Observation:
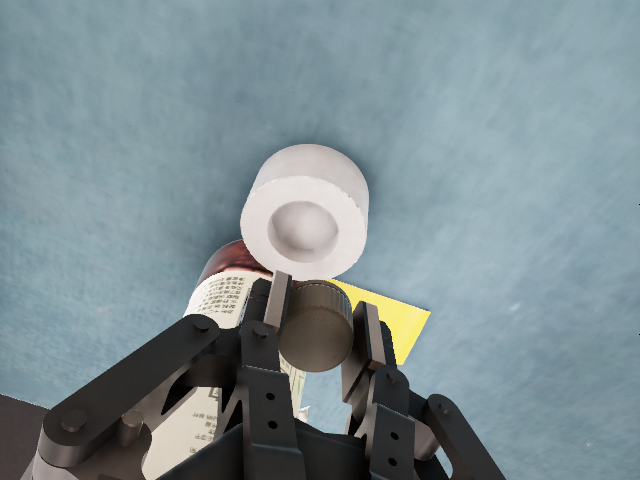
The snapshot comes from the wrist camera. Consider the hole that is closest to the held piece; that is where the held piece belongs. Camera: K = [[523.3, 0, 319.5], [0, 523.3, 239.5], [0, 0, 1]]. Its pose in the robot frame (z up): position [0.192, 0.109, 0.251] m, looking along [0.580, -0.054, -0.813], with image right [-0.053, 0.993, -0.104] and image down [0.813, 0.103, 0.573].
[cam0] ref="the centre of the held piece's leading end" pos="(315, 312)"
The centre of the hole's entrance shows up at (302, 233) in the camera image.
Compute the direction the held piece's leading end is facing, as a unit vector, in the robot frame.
[0.18, -0.08, -0.98]
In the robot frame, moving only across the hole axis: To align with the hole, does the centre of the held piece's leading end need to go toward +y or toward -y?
-y
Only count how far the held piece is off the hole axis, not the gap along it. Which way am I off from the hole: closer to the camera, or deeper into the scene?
Deeper into the scene.
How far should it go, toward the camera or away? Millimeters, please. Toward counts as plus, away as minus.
+15 mm
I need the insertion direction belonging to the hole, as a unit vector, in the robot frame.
[0.00, 0.00, -1.00]
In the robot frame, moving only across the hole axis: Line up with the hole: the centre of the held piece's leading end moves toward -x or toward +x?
-x
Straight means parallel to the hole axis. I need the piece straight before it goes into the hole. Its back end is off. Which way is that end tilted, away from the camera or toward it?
Toward the camera.
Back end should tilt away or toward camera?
away
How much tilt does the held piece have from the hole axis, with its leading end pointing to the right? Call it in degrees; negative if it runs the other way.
-4
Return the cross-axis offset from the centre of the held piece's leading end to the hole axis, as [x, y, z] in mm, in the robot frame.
[-16.6, -9.9, 0.0]
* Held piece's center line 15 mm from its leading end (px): (314, 334)
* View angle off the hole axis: 35°
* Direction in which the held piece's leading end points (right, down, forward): [0.01, -0.42, 0.91]
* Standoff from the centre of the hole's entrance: 31 mm
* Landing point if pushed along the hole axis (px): (323, 265)
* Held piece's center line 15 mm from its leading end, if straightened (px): (311, 339)
